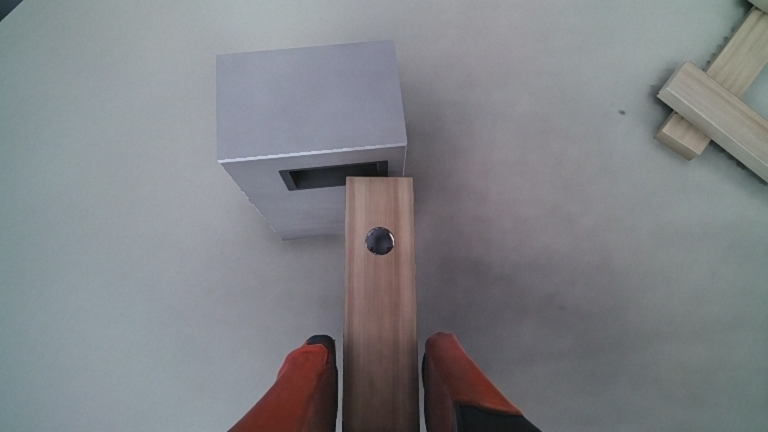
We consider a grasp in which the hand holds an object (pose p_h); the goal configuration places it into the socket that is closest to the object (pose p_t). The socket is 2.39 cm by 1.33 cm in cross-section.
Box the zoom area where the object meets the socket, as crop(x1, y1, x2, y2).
crop(190, 40, 570, 420)
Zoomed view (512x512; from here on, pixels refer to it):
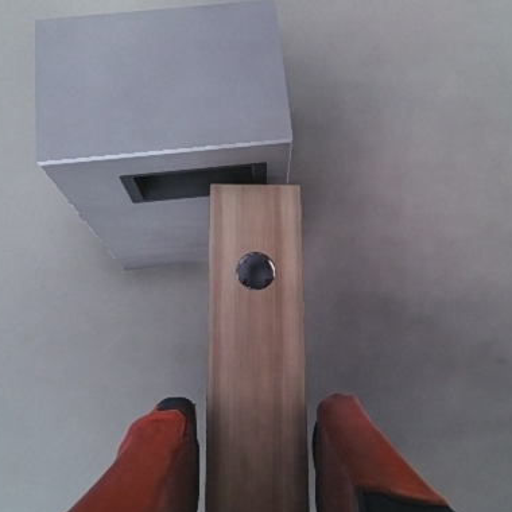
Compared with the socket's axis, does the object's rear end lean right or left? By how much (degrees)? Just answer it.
Left, 5°
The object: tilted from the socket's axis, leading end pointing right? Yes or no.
Yes
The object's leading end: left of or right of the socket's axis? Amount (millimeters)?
Right, 11.8 mm
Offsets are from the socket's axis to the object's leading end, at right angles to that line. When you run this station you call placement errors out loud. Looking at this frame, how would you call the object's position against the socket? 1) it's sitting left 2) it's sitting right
2
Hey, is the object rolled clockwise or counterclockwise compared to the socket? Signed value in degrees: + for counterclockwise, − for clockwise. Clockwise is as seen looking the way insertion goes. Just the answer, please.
-3
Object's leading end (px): (254, 190)
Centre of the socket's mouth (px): (196, 183)
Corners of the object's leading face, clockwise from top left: (210, 183), (300, 184), (296, 197), (210, 196)
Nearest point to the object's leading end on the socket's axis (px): (197, 196)
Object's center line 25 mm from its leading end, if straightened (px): (267, 310)
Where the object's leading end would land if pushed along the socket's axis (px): (253, 177)
